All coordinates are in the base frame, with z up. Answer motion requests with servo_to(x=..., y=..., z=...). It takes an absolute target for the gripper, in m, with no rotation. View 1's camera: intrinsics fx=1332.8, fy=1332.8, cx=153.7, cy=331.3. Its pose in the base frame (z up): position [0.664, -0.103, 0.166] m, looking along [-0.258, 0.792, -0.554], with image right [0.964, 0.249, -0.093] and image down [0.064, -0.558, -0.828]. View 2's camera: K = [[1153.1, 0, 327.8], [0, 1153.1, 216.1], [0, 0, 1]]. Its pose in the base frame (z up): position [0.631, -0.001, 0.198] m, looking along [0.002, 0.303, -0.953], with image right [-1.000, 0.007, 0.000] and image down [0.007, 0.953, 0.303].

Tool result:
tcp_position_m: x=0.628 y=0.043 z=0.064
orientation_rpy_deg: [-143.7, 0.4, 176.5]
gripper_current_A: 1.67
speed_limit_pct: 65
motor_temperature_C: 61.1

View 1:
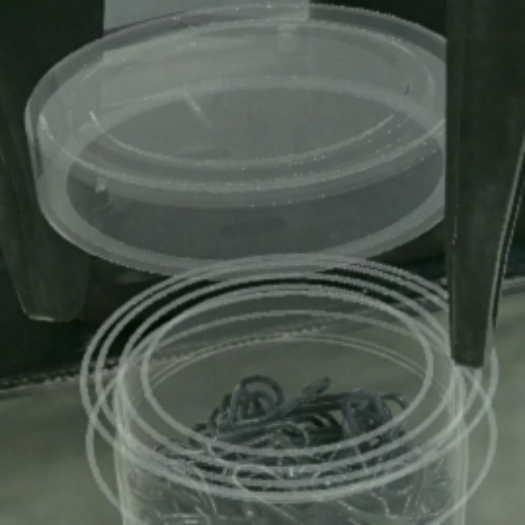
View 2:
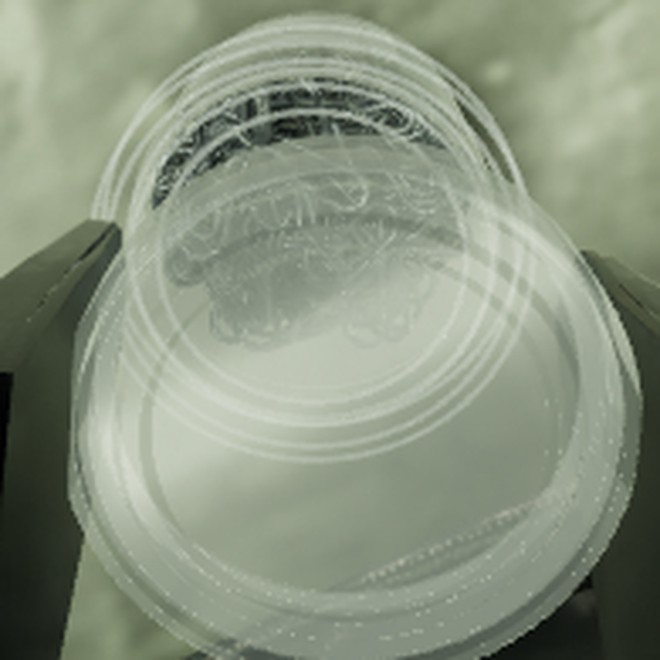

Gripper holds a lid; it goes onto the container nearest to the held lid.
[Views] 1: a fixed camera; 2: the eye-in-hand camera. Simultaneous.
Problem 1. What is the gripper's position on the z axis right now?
0.064 m
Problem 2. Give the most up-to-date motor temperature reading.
61.1 C
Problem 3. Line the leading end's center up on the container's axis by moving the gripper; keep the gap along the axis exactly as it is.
servo_to(x=0.632, y=0.038, z=0.064)
